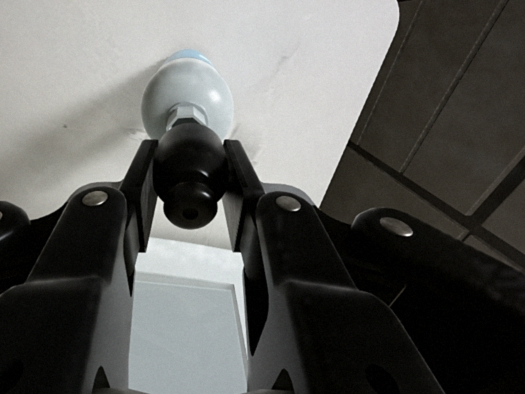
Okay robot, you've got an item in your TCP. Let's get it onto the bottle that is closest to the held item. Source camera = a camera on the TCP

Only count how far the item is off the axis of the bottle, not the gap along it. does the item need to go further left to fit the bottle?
yes
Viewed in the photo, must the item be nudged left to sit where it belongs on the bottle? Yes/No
Yes
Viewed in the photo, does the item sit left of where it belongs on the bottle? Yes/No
No
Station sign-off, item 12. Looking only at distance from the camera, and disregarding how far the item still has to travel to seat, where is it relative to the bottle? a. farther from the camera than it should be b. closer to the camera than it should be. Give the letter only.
b
